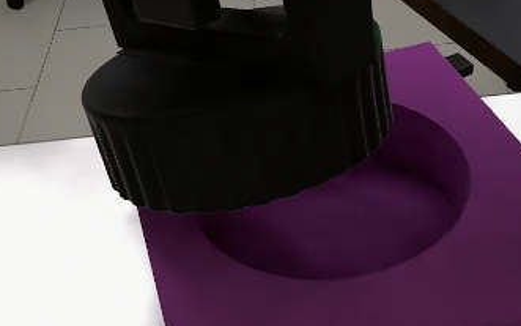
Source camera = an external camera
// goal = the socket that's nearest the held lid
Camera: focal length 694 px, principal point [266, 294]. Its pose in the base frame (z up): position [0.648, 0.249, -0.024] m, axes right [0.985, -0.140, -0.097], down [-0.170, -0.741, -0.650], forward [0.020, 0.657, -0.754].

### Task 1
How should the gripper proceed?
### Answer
Swing the held lid's upper end 6° to the right and 12° toward the viewer, pivoting on its lower end. Move the held lid 18.3 mm to the right and 2.3 mm toward the viewer. Then guide it straight in.
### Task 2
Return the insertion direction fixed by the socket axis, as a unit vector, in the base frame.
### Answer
[0.00, 0.00, -1.00]
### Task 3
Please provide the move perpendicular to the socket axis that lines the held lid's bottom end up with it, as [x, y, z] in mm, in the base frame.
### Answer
[18.0, -4.2, 0.0]
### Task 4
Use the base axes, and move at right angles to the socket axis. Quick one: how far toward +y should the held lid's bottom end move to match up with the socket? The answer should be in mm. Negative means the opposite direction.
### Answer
-4.2
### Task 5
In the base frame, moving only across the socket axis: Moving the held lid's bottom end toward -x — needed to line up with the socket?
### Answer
no
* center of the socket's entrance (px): [326, 175]
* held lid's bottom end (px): [248, 140]
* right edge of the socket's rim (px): [467, 161]
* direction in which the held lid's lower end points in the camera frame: [0.20, 0.78, 0.59]
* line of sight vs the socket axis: 50°
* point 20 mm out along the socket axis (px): [323, 107]
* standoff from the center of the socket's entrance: 11.6 mm
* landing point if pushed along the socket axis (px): [253, 177]
